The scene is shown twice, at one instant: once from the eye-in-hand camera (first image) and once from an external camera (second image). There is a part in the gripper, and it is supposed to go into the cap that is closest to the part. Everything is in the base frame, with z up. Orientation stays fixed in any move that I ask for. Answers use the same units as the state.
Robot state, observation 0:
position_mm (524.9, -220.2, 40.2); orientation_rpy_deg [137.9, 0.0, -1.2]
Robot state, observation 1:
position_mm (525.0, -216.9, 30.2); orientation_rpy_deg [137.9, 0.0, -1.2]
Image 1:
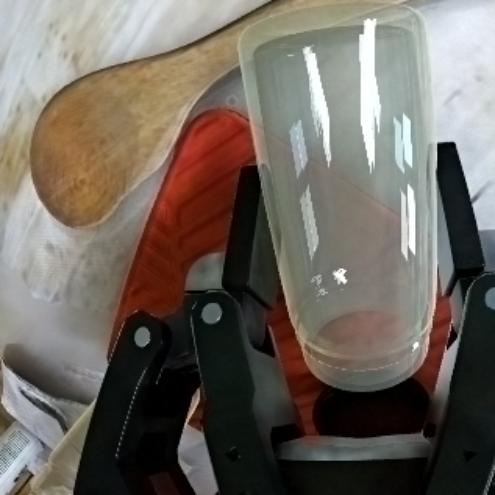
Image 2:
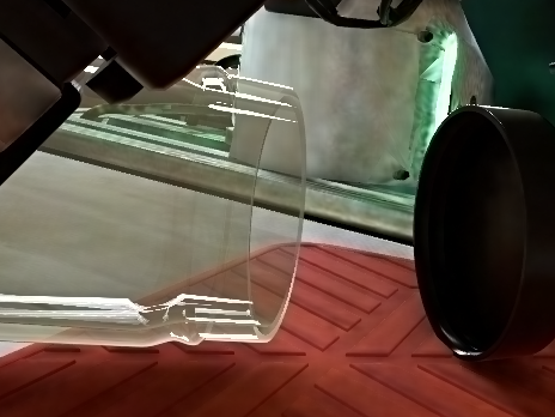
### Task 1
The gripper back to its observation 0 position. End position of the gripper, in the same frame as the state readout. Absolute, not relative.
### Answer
(524.9, -220.2, 40.2)
